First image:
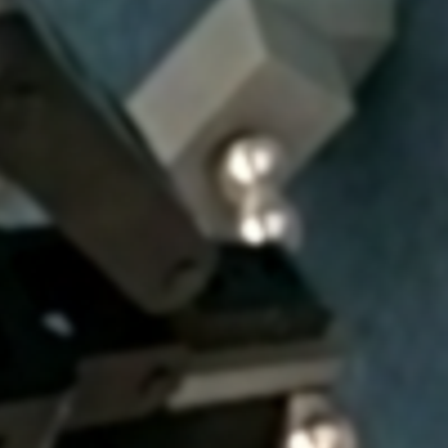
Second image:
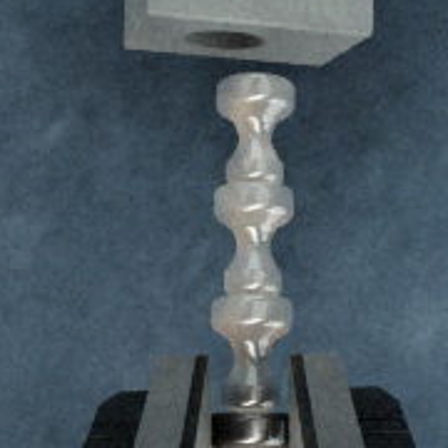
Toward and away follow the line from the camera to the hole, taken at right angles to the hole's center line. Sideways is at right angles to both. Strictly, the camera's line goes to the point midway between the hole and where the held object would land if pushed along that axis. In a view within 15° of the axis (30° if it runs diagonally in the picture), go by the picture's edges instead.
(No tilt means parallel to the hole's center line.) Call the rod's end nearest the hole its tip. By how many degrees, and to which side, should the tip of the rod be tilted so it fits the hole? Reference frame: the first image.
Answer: 5° to the left

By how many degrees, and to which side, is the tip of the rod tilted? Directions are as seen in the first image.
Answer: 5° to the right

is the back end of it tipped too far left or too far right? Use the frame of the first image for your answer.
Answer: left

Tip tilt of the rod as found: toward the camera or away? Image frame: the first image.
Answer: As found, the tip is tilted 6° away from the camera.

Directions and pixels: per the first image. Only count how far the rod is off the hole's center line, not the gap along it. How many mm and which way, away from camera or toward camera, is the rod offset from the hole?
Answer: 4.0 mm toward the camera.

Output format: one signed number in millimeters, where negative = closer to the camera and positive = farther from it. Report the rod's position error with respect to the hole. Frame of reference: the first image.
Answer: -4.0

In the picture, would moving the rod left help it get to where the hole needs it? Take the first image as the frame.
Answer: Yes
